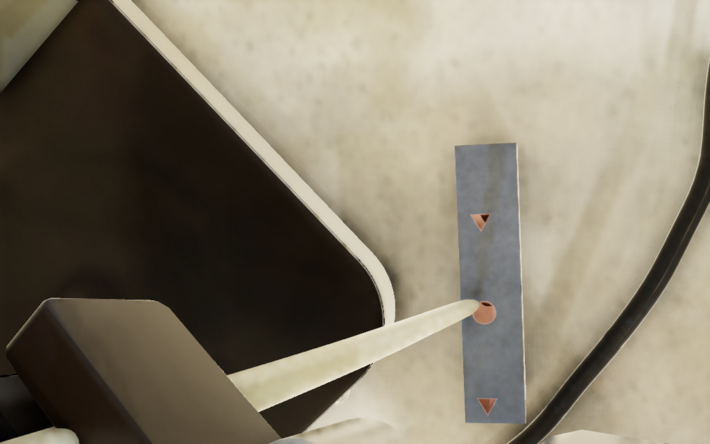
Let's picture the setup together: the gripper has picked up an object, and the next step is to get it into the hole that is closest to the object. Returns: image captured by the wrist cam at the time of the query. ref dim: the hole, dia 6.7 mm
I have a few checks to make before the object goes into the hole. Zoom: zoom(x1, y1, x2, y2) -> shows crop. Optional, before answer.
zoom(430, 270, 530, 370)
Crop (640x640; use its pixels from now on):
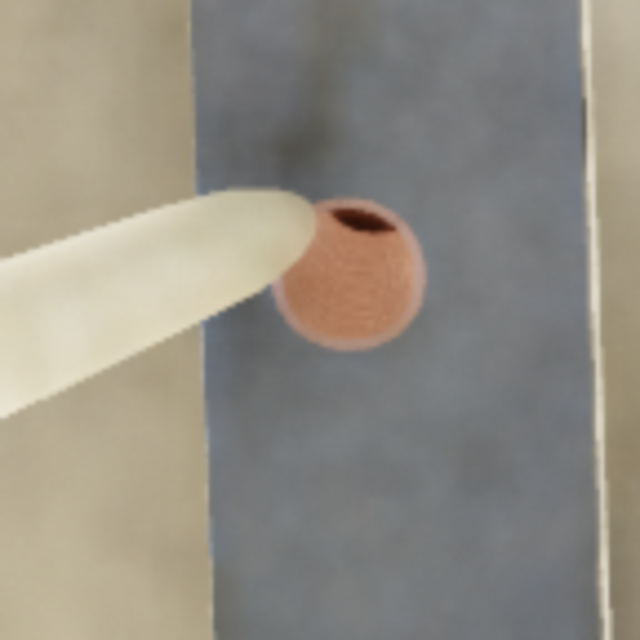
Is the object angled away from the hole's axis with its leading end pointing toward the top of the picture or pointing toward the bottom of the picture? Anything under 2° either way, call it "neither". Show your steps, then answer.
Leading end at (294, 220)
50 mm back along its center line: (65, 305)
If it were straight, that would be at (227, 409)
The difference has a component of 94.6 px toward the top of the picture
At about 23.59 px/mm, that's 94.6 / 23.59 = 4.0 mm
Its back end leans asin(4.0 / 50) = 5° that way, so its leading end points toward the bottom of the picture
So: down
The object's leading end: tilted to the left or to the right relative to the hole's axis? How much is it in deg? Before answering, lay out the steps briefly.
Leading end at (294, 220)
50 mm back along its center line: (65, 305)
If it were straight, that would be at (227, 409)
The difference has a component of 163.9 px to the left
At about 23.92 px/mm, that's 163.9 / 23.92 = 6.9 mm
Its back end leans asin(6.9 / 50) = 8° that way, so its leading end points to the right
So: 8° right
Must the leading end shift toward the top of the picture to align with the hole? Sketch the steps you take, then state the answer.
Leading end at (294, 220), hole at (347, 274)
Gap along the axis ≈ 0.9 mm
Pushed straight in, it lands at (295, 217)
Its miss has a component of 55.3 px toward the top of the picture
Scale that way ≈ 19.4 px/mm
Offset = 55.3 / 19.4 = 2.9 mm
So: no
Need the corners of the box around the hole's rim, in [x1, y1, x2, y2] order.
[280, 208, 414, 339]
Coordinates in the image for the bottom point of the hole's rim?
(346, 340)
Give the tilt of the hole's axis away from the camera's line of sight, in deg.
10
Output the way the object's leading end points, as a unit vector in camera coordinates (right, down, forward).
[0.33, 0.02, 0.94]
